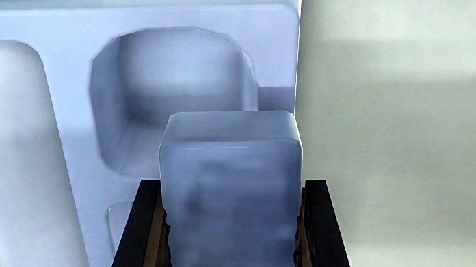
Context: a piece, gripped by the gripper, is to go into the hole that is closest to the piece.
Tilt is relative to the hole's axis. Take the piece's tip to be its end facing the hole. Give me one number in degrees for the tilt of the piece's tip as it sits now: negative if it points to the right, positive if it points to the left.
-2.1°
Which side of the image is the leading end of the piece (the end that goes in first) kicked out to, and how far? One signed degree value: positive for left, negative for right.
-2.1°
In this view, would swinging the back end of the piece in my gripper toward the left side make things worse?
Yes
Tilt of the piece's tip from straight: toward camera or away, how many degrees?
Away, 11.2°
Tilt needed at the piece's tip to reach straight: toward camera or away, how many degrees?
Toward, 11.2°
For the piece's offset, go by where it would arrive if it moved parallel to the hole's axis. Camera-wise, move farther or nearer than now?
Nearer
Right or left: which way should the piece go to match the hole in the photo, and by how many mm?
Left, 13.8 mm
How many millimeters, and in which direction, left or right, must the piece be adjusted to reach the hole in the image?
13.8 mm, left
